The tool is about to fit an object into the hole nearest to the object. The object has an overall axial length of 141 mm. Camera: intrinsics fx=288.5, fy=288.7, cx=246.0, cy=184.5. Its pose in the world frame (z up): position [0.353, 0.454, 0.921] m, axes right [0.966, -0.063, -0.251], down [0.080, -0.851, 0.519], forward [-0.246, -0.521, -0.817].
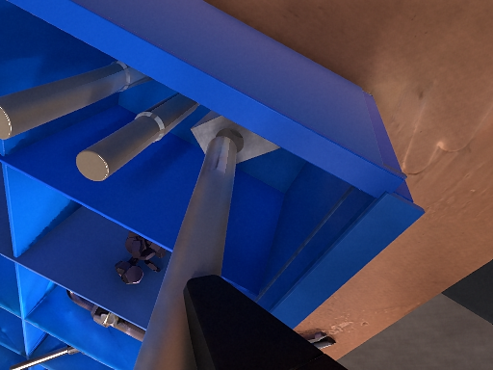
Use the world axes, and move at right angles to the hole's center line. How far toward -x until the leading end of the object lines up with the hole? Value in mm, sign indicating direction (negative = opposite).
-1.2
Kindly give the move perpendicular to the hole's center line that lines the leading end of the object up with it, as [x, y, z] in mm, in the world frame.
[1.2, -0.3, 0.0]
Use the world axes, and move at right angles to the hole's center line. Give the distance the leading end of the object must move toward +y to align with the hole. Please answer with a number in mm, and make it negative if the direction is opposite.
-0.3
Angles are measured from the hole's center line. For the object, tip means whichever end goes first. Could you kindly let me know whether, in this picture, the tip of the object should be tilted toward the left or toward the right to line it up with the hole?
The tip should be tilted toward the right.
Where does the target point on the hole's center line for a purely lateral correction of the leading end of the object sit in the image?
(224, 148)
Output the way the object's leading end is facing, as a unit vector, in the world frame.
[-0.23, 0.01, -0.97]
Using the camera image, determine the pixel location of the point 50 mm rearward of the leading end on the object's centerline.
(212, 189)
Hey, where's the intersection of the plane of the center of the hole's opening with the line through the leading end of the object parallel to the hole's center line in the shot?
(227, 140)
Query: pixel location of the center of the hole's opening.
(229, 141)
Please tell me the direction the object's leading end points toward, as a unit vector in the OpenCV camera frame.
[0.02, -0.53, 0.85]
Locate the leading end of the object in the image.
(222, 147)
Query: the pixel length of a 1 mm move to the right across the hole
1.4
